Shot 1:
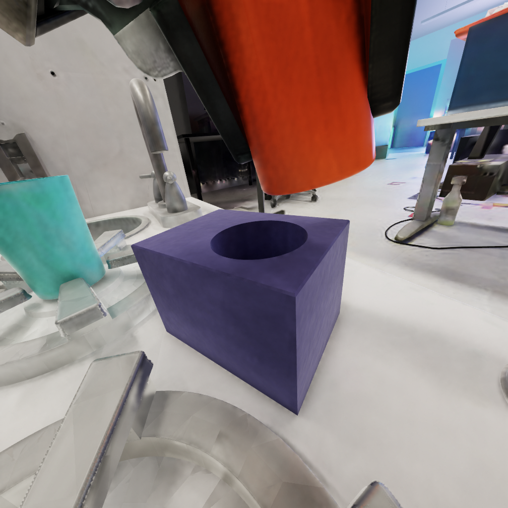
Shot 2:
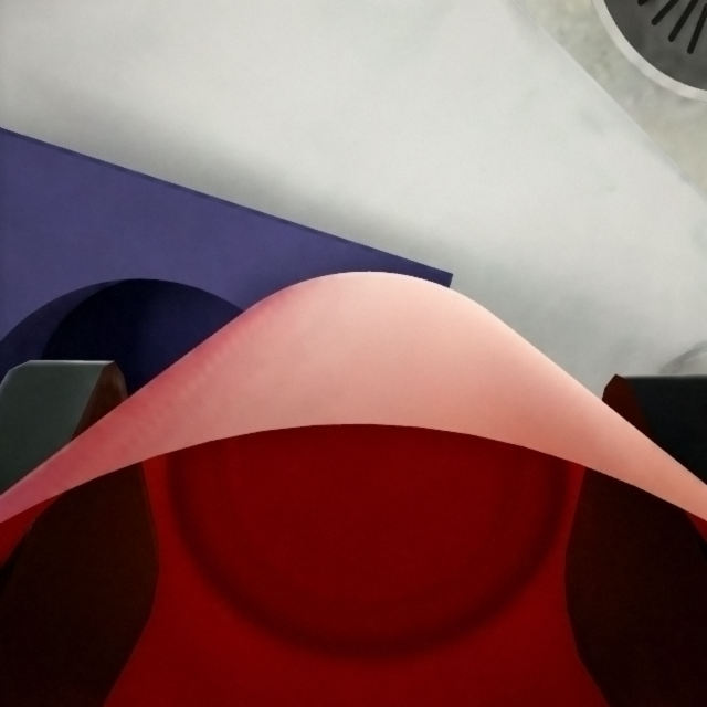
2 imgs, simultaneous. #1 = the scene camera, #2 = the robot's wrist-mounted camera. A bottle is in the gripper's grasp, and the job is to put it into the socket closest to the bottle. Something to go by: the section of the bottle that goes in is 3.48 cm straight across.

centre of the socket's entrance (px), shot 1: (258, 236)
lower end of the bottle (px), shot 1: (314, 176)
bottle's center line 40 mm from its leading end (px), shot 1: (283, 8)
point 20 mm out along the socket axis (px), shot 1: (252, 182)
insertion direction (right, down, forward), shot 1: [0.11, 0.88, 0.45]
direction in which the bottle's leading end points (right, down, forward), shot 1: [0.31, 0.84, 0.44]
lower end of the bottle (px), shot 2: (366, 468)
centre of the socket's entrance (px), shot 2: (144, 454)
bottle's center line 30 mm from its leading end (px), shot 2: (364, 646)
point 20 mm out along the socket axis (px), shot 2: (128, 506)
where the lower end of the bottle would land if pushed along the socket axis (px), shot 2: (330, 425)
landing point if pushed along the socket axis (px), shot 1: (312, 234)
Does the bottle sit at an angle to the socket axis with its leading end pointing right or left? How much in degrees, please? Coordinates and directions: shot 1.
right, 12 degrees
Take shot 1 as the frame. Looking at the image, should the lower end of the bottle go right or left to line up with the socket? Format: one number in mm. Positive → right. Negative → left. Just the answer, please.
-20.5
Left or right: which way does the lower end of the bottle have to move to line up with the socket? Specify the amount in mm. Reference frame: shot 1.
left, 20.5 mm
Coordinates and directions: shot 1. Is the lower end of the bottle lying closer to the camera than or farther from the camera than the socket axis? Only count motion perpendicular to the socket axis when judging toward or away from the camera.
closer
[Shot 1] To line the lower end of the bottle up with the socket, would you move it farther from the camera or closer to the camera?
farther
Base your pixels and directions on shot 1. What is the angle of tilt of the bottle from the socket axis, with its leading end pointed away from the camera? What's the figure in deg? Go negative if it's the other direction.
2
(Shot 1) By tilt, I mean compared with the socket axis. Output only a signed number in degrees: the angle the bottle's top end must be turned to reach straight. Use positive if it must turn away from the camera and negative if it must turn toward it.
2
